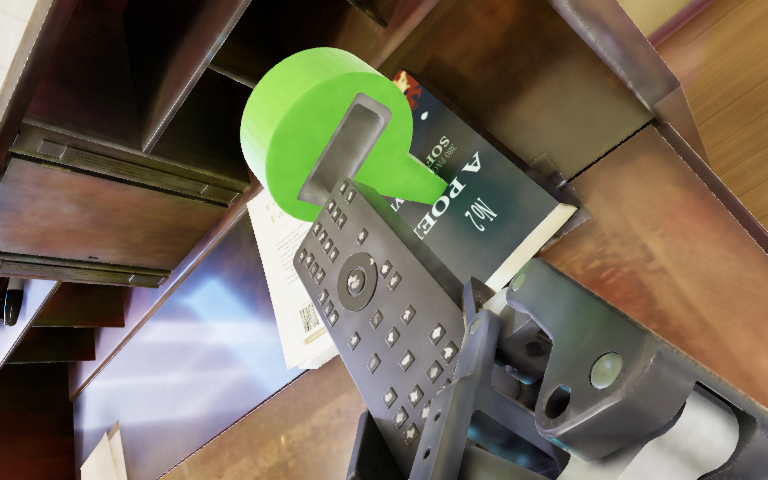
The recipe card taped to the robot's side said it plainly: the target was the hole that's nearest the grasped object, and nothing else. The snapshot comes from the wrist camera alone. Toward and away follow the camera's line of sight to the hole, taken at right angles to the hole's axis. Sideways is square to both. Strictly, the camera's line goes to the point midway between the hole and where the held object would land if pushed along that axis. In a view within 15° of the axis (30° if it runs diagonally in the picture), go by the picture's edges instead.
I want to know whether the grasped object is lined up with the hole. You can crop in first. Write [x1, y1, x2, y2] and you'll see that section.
[190, 0, 610, 420]
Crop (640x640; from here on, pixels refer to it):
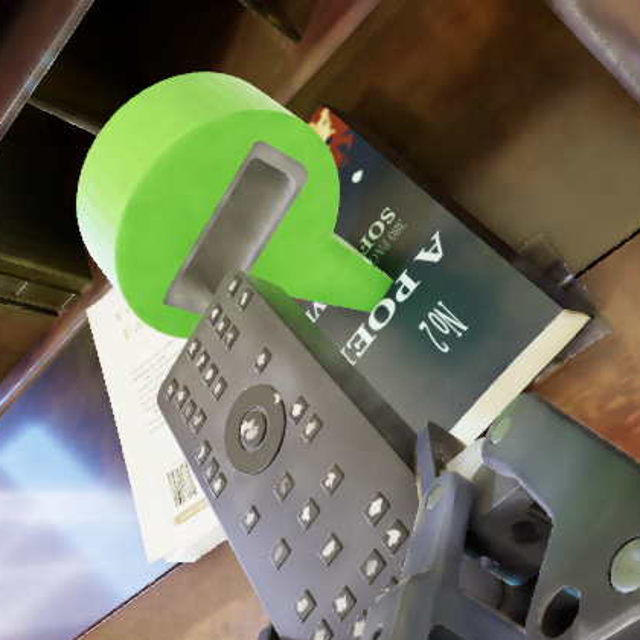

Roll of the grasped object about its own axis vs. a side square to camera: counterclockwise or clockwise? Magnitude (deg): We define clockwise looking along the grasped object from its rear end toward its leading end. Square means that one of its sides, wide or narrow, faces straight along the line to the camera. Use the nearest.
Counterclockwise, 30 degrees

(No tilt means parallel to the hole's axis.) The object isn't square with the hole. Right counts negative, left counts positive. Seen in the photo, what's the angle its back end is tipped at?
2°

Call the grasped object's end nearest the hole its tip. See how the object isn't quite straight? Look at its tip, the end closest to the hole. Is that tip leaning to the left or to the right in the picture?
Right

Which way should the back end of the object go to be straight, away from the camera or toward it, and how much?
Away from the camera, 8 degrees.

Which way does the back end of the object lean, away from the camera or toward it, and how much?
Toward the camera, 8 degrees.

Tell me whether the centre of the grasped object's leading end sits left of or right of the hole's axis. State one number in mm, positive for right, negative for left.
-32

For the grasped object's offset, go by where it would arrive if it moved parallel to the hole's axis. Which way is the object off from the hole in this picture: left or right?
left

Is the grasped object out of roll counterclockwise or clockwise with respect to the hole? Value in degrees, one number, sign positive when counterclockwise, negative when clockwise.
1

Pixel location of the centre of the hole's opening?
(236, 236)

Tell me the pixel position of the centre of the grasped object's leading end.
(216, 340)

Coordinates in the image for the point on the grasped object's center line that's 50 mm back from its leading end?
(277, 427)

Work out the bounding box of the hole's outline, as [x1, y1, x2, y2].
[172, 155, 300, 306]

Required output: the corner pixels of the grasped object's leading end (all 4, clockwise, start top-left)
(228, 266), (278, 287), (205, 406), (153, 393)

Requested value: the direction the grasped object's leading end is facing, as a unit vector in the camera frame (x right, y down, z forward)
[-0.45, -0.55, 0.70]

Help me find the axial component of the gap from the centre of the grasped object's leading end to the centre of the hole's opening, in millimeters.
34 mm

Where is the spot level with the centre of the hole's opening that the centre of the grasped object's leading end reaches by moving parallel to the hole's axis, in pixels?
(173, 288)
